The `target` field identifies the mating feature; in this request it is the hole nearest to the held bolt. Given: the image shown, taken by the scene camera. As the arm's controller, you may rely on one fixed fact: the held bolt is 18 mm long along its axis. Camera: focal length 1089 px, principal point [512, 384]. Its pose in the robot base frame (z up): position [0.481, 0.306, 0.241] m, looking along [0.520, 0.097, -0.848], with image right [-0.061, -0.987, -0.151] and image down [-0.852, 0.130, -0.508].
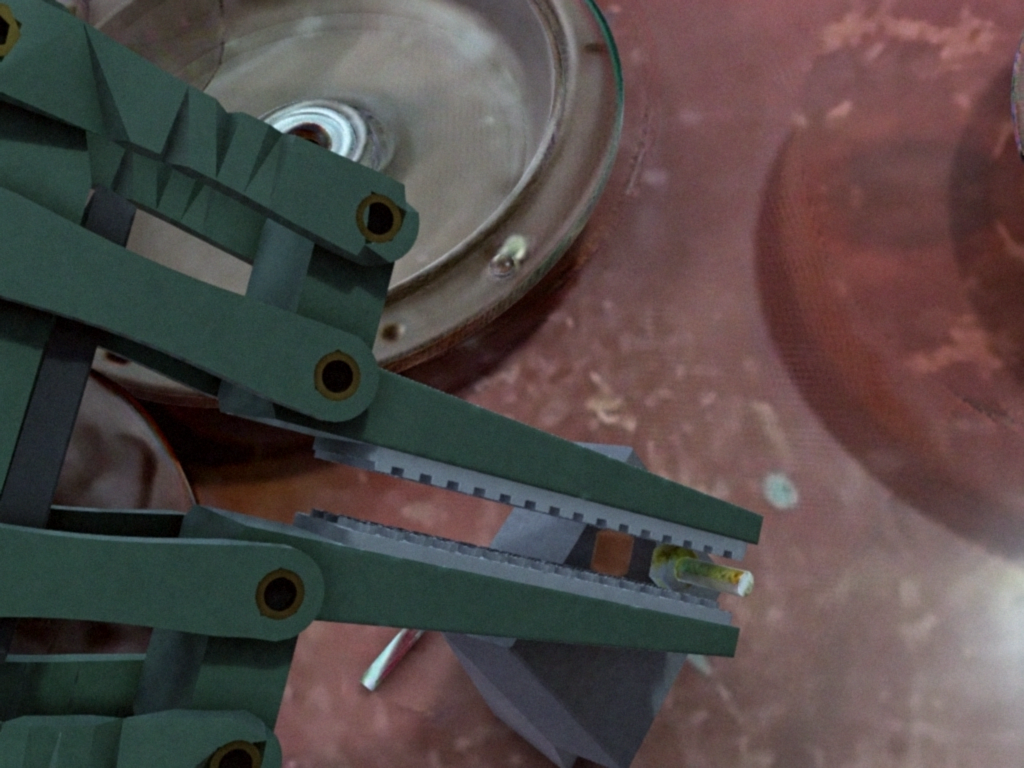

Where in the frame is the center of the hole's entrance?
[612, 552]
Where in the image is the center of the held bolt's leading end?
[665, 564]
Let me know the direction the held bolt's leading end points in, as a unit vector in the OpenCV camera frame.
[-0.61, 0.00, 0.79]
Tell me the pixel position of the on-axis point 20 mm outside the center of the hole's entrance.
[704, 570]
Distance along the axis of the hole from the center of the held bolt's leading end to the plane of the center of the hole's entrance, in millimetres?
12 mm
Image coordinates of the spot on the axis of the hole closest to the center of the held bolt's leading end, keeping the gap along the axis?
[664, 562]
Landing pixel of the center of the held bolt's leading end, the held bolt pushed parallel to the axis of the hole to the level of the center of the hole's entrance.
[614, 555]
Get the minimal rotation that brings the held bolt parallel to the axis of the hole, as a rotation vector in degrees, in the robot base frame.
[5, -2, 2]
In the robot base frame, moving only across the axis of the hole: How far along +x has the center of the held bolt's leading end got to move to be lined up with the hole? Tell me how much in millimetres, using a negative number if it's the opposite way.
0
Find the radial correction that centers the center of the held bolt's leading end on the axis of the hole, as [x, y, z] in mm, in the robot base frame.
[0.2, 0.3, 0.6]
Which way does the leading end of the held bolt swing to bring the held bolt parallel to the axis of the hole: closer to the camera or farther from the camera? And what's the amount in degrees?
Closer, 5°
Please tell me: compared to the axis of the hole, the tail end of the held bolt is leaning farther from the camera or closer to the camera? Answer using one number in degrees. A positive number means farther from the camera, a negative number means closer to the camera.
-5
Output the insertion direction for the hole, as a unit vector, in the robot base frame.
[0.45, 0.74, -0.51]
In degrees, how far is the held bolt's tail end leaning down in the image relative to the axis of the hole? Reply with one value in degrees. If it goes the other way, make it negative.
0
